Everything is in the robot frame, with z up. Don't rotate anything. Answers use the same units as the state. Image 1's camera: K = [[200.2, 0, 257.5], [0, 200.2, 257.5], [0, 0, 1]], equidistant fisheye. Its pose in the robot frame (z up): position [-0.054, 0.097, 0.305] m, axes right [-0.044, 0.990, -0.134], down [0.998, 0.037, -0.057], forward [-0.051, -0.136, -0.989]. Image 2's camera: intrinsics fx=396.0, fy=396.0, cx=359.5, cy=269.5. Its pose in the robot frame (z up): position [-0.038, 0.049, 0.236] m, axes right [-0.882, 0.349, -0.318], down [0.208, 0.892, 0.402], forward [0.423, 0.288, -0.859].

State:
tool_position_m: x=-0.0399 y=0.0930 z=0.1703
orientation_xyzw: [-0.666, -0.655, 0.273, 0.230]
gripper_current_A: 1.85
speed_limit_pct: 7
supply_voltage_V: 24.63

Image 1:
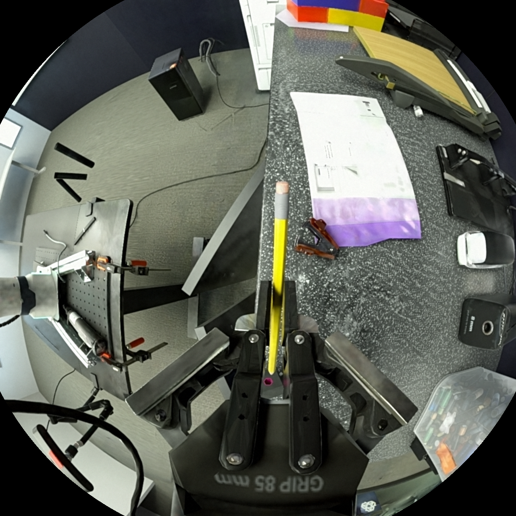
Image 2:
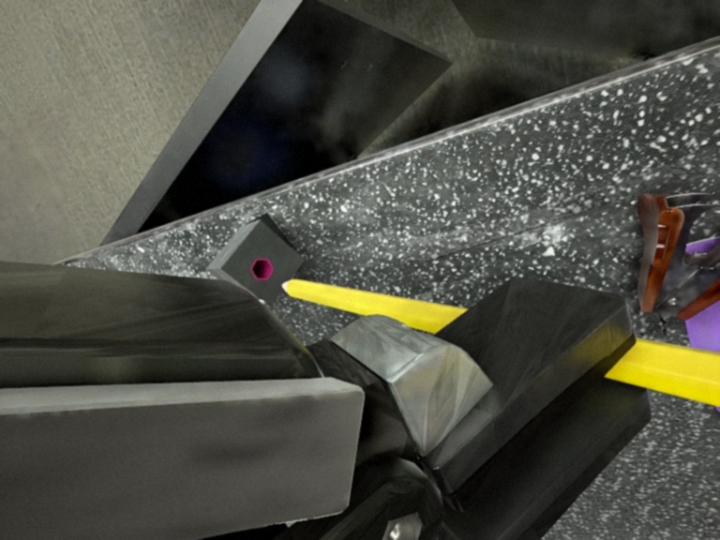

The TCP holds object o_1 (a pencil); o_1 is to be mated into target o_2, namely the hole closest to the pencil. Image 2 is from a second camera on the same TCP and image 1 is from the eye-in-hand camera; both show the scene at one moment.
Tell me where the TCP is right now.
x=-0.0399 y=0.0930 z=0.1703
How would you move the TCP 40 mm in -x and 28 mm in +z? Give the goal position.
x=-0.0799 y=0.0930 z=0.1983
